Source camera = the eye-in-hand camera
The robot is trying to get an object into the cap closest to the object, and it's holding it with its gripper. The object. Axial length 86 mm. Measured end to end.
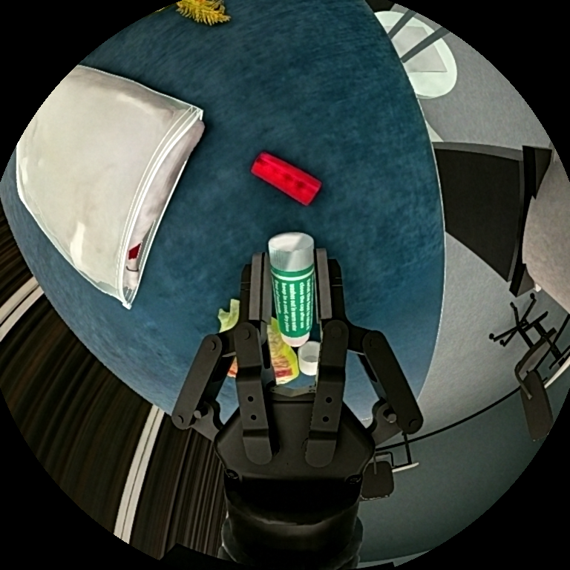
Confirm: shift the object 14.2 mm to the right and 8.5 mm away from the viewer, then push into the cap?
No. Tilt the object's tail end 3 degrees away from the viewer, pivoting on its leading end. Then make that move, and guide it straight in.

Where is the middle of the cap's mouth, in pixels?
x=311, y=351

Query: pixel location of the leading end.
x=295, y=337

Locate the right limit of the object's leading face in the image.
x=307, y=337

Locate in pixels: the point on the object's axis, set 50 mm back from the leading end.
x=293, y=290

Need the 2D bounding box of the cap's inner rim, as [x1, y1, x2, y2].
[299, 342, 323, 360]

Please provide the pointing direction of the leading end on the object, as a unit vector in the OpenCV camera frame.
[0.06, 0.80, 0.60]

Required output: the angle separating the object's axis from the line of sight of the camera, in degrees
38 degrees

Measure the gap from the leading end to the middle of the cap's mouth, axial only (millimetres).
29.9 mm

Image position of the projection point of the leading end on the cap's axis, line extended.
x=312, y=330

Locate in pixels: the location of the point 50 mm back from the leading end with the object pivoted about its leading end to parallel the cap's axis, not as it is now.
x=292, y=288

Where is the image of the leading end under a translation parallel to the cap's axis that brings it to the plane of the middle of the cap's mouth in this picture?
x=296, y=358
